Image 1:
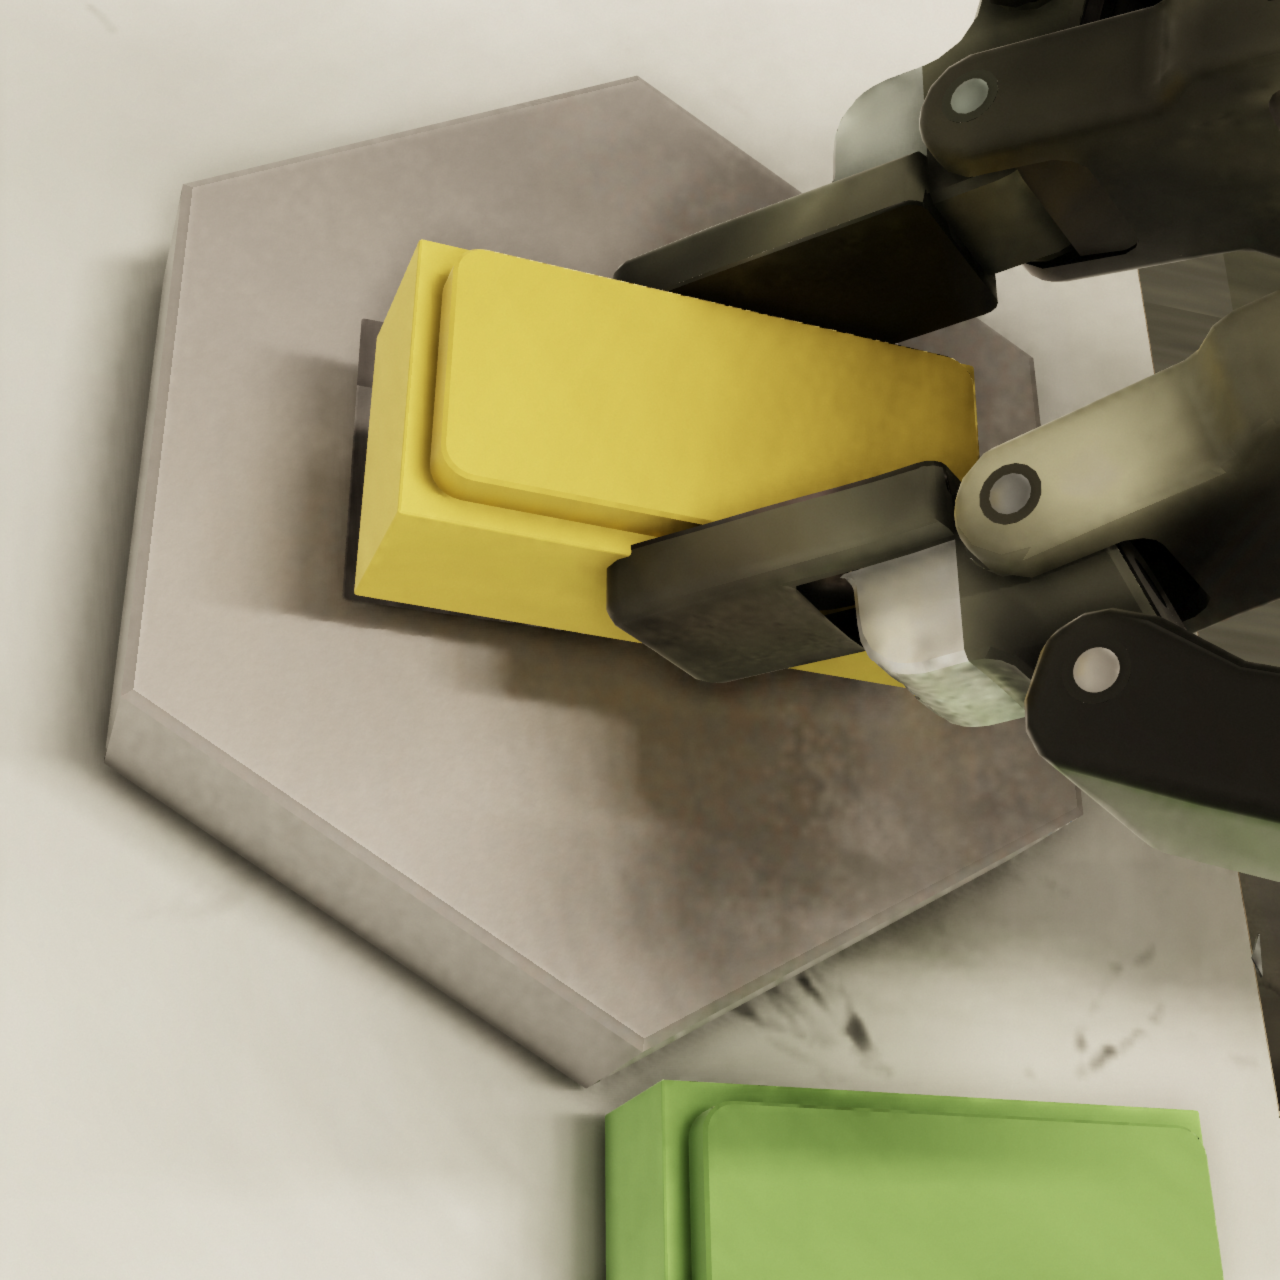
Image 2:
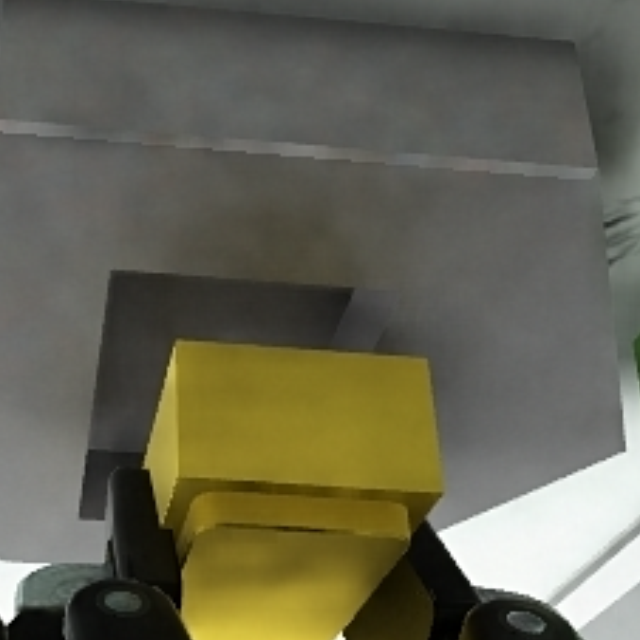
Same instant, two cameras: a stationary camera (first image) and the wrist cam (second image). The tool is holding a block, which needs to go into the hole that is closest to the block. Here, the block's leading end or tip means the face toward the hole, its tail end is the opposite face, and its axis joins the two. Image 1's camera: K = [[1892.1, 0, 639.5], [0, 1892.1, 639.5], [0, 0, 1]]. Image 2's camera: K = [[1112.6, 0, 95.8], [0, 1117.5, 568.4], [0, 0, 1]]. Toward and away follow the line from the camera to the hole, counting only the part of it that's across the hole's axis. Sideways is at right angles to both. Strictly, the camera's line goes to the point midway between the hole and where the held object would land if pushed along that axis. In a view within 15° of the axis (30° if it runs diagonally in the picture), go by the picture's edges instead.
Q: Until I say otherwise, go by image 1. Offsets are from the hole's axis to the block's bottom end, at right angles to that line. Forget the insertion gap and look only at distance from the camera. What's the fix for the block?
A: Move it away from the camera.
